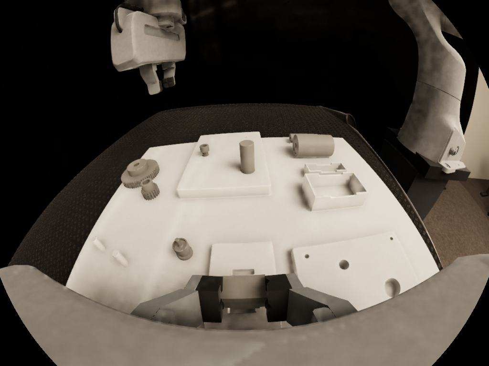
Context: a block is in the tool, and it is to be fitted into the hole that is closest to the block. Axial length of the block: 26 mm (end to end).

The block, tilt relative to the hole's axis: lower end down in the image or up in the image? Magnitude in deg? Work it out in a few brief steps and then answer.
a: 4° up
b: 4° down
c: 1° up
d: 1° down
Lower end at (245, 302)
20 mm back along its center line: (244, 291)
If it were straight, that would be at (242, 293)
The difference has a component of 2.7 px up in the image
At about 1.84 px/mm, that's 2.7 / 1.84 = 1.5 mm
Its rear end leans asin(1.5 / 20) = 4° that way, so its lower end points down in the image
Answer: b
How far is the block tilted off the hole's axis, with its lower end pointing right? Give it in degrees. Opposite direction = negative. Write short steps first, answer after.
Lower end at (245, 302)
20 mm back along its center line: (244, 291)
If it were straight, that would be at (242, 293)
The difference has a component of 1.2 px right
At about 2.05 px/mm, that's 1.2 / 2.05 = 0.6 mm
Its rear end leans asin(0.6 / 20) = 2° that way, so its lower end points left
Answer: -2
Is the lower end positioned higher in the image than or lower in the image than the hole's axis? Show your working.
Lower end at (245, 302), hole at (241, 306)
Gap along the axis ≈ 16.9 mm
Pushed straight in, it lands at (246, 308)
Its miss has a component of 1.9 px down in the image
Scale that way ≈ 1.36 px/mm
Offset = 1.9 / 1.36 = 1.4 mm
Answer: Lower
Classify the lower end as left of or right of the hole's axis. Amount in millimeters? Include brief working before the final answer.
Lower end at (245, 302), hole at (241, 306)
Gap along the axis ≈ 16.9 mm
Pushed straight in, it lands at (246, 308)
Its miss has a component of 4.6 px right
Scale that way ≈ 1.51 px/mm
Offset = 4.6 / 1.51 = 3.0 mm
Answer: 3.0 mm right
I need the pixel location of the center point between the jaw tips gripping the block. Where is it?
(244, 286)
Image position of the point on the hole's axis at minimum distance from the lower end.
(239, 300)
